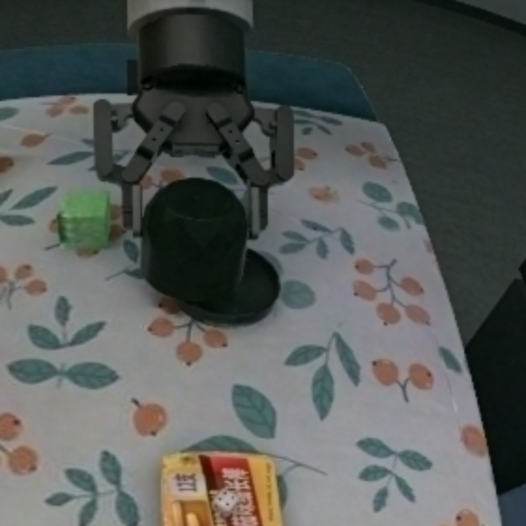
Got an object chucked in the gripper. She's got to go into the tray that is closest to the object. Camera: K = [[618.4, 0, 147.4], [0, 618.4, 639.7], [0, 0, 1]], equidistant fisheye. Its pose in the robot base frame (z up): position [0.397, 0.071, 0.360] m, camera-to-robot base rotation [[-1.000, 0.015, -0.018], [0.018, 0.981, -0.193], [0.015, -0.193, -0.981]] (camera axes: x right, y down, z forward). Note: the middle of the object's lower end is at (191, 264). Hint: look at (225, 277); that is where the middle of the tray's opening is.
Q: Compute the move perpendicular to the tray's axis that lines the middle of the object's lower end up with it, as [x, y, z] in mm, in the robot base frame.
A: [-25.8, 4.4, 0.0]

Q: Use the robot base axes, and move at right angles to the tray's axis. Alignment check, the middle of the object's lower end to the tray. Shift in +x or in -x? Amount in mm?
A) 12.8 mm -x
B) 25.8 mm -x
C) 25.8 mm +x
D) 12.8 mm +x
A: B

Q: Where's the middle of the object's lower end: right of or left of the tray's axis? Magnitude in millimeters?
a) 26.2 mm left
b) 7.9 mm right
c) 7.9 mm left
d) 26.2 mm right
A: a

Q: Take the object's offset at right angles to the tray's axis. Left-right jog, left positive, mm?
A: -26.2 mm

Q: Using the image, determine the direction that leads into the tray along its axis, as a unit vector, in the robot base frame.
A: [0.00, 0.00, -1.00]
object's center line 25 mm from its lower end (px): (194, 241)
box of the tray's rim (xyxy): [172, 243, 277, 315]
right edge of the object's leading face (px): (243, 271)
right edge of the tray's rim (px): (278, 286)
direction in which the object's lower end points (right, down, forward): [-0.01, 0.16, 0.99]
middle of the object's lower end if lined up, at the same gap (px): (226, 269)
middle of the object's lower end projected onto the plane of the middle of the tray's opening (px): (190, 272)
